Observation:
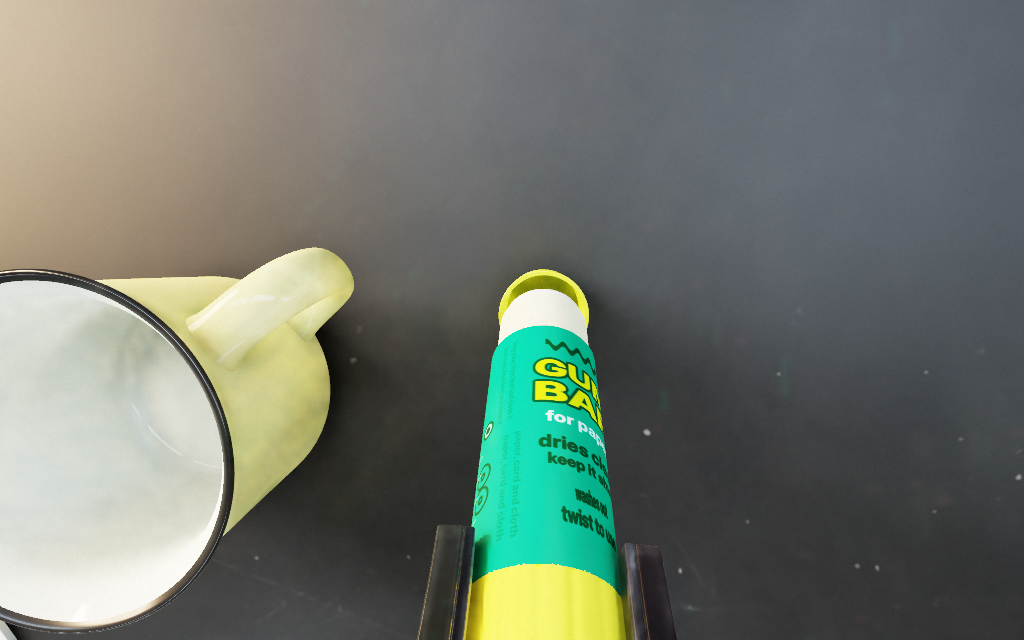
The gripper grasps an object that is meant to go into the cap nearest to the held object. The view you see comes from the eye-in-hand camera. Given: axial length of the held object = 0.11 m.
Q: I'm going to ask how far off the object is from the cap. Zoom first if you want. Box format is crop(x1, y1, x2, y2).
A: crop(240, 10, 860, 630)
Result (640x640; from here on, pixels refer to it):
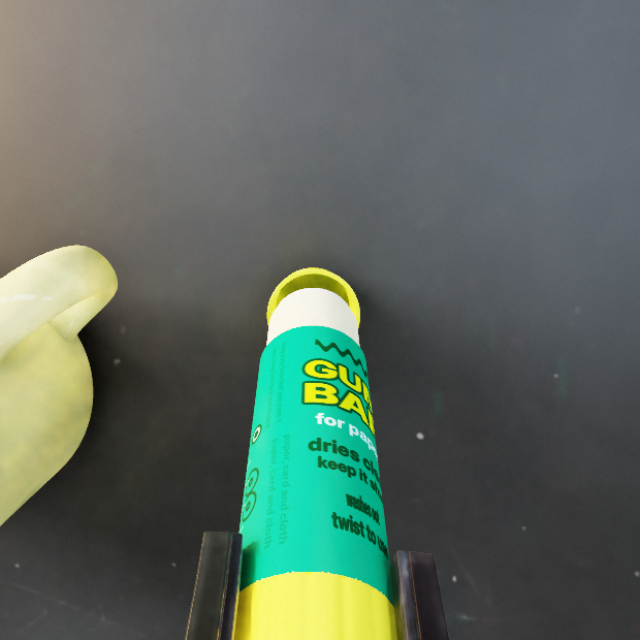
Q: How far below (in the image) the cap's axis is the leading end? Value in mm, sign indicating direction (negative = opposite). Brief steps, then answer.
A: Leading end at [312, 320], cap at [313, 315]
Gap along the axis ≈ 9.8 mm
Pushed straight in, it lands at [312, 317]
Its miss has a component of 1.4 px down in the image
Scale that way ≈ 3.02 px/mm
Offset = 1.4 / 3.02 = 0.5 mm
Answer: 0.5
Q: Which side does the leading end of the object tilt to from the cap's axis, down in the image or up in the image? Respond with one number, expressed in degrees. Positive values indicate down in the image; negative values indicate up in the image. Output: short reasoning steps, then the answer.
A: Leading end at [312, 320]
50 mm back along its center line: [312, 438]
If it were straight, that would be at [314, 346]
The difference has a component of 98.5 px down in the image
At about 4.2 px/mm, that's 98.5 / 4.2 = 23.5 mm
Its back end leans asin(23.5 / 50) = 28° that way, so its leading end points up in the image
Answer: -28
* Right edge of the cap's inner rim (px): [355, 316]
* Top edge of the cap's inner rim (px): [313, 273]
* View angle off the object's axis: 35°
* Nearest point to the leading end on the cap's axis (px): [313, 319]
